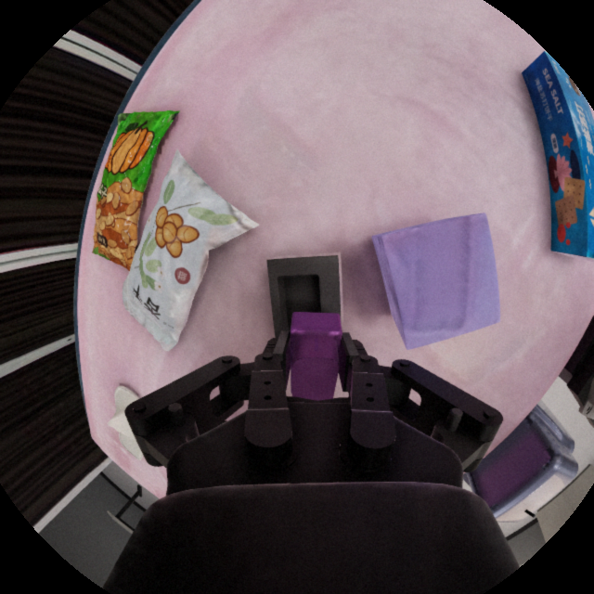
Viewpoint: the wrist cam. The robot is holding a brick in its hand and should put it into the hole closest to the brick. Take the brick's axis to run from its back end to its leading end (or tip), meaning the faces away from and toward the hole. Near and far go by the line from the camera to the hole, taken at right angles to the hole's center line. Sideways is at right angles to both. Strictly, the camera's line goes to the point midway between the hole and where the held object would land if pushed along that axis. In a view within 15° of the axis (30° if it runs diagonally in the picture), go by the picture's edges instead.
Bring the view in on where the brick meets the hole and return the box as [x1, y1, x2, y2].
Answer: [190, 230, 380, 420]
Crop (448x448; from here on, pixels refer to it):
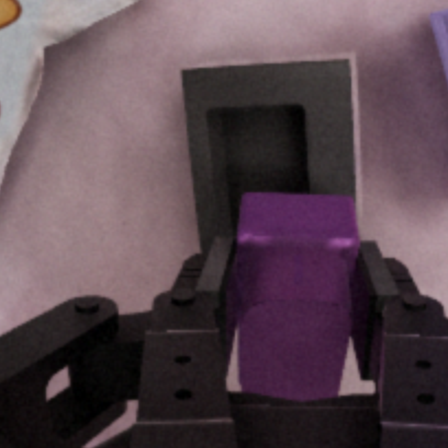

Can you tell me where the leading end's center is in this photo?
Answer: (292, 279)

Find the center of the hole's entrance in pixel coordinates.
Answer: (261, 204)

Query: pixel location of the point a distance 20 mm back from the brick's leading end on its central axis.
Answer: (291, 329)

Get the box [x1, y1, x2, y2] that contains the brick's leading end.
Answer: [241, 191, 354, 347]

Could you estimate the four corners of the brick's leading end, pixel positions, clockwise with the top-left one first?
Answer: (241, 191), (354, 195), (331, 347), (241, 344)

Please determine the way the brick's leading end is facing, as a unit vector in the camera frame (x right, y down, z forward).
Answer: [0.05, -0.52, 0.85]

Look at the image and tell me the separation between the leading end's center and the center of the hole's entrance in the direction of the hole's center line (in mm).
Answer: 17.5

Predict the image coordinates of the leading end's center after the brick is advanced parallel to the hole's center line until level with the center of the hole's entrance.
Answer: (300, 255)

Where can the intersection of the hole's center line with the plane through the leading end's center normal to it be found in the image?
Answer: (249, 223)

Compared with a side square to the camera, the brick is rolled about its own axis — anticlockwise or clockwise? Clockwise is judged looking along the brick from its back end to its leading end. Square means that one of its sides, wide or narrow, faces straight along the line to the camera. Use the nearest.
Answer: Clockwise

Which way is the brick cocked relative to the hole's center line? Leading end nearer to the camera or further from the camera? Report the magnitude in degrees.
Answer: 12° nearer

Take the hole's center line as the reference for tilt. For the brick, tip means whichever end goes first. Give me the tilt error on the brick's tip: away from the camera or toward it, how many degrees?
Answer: Toward the camera, 12°

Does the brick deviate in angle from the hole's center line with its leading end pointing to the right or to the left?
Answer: Left

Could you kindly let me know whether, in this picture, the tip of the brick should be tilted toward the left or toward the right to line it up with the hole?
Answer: The tip should be tilted toward the right.

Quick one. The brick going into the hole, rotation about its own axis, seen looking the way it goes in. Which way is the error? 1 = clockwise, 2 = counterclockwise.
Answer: 1

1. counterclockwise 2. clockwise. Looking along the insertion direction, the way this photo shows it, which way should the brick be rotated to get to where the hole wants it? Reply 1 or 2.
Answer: 1

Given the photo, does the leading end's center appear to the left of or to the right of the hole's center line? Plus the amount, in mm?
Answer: 18.5 mm right

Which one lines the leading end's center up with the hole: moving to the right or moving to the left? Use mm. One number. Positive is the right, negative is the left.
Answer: -18.5

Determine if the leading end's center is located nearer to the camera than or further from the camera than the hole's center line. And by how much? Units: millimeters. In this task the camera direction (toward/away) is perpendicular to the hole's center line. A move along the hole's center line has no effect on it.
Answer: 10.3 mm further

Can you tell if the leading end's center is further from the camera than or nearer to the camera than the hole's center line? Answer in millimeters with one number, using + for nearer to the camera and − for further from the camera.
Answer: -10.3

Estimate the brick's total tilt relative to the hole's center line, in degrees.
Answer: 19
